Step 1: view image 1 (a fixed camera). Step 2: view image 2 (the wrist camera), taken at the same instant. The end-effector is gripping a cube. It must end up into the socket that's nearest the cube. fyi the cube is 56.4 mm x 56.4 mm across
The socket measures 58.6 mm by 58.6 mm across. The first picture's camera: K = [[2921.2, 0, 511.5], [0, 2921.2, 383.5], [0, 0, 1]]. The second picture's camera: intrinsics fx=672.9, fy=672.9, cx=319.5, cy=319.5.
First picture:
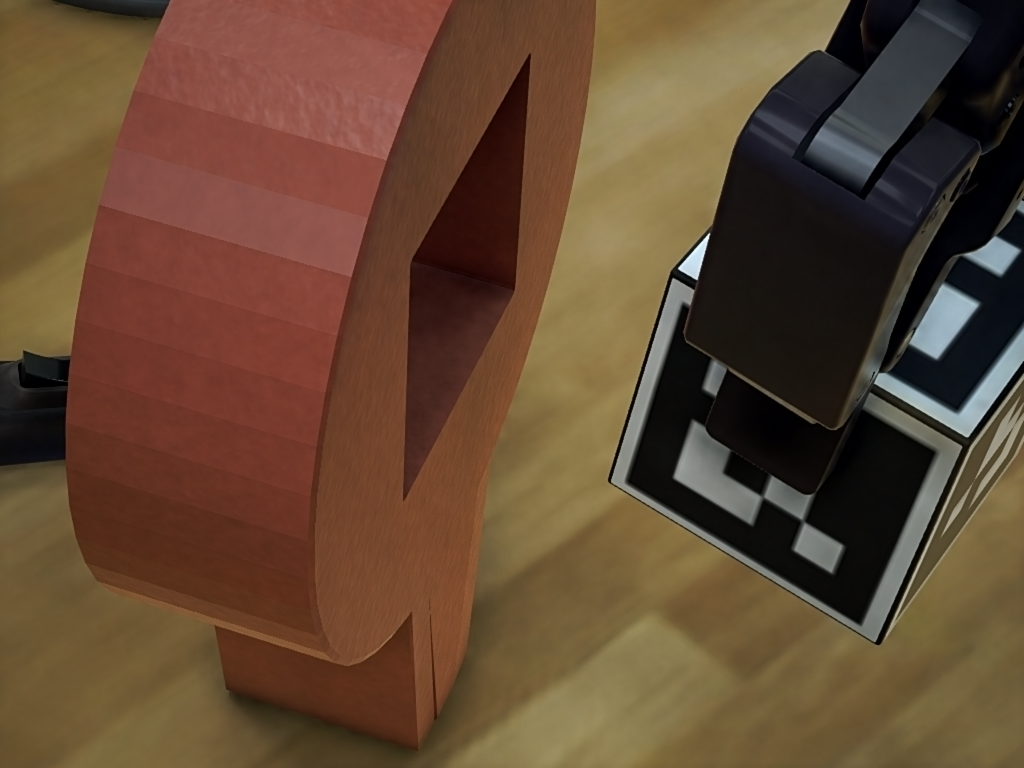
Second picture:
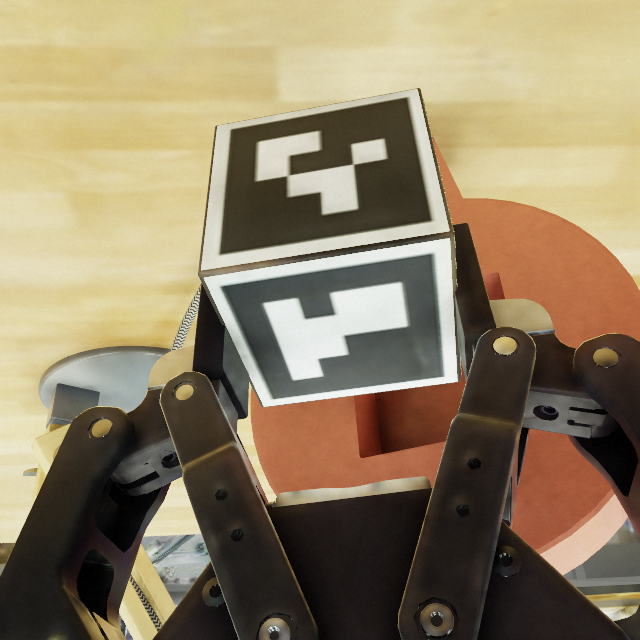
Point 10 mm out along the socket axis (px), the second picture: (423, 349)
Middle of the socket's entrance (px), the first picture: (466, 277)
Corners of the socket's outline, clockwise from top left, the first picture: (531, 50), (515, 291), (402, 503), (410, 261)

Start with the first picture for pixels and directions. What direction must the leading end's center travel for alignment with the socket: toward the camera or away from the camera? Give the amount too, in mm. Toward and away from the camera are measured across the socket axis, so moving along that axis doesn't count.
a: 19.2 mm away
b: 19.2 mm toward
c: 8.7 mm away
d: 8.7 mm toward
d

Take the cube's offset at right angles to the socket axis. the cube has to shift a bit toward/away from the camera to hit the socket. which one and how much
toward, 8.7 mm
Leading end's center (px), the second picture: (353, 318)

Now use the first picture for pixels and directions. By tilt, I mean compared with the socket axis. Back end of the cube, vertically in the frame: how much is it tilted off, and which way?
14°, down

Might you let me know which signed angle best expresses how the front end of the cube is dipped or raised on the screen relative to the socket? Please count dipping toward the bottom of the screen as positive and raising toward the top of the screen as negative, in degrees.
-14°
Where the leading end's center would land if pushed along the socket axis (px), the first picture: (493, 224)

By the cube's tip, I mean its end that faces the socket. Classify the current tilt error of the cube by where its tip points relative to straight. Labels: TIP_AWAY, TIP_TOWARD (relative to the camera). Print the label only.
TIP_AWAY

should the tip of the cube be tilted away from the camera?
no
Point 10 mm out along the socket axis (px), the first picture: (520, 292)
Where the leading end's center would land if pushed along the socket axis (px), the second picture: (394, 374)
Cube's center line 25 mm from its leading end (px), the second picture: (339, 261)
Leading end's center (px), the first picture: (716, 287)
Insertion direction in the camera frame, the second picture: [0.39, 0.47, 0.79]

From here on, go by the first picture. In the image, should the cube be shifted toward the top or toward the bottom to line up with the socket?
Toward the bottom

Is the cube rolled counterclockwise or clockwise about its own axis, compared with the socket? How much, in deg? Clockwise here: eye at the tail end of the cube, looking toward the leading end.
1° counterclockwise

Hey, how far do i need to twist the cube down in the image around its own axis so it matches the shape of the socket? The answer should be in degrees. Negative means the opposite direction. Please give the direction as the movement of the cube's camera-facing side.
-1
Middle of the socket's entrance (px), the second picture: (431, 362)
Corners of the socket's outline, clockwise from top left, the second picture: (346, 313), (498, 271), (535, 423), (359, 458)

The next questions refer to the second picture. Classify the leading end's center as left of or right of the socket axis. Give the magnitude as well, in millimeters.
13.3 mm left
